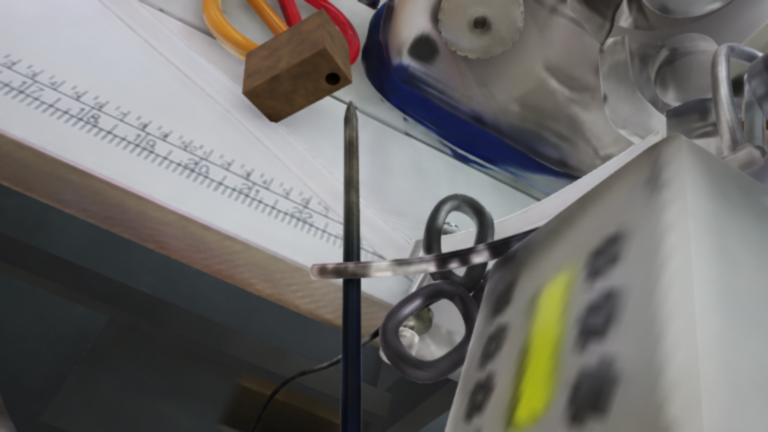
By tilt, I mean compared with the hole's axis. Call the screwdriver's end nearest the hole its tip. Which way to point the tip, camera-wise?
Away from the camera.
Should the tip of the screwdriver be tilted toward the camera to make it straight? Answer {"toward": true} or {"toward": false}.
{"toward": false}
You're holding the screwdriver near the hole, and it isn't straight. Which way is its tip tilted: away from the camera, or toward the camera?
toward
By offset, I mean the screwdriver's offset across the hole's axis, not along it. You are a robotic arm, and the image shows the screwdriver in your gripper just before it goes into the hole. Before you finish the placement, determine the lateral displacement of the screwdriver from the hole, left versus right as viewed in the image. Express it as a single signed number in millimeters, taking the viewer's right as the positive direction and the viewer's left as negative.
+8 mm
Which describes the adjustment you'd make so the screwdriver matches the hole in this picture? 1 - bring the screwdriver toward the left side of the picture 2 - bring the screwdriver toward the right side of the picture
1
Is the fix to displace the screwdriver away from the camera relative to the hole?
Yes
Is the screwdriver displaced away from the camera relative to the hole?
No
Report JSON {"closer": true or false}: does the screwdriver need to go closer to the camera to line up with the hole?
{"closer": false}
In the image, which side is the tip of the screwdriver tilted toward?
Right
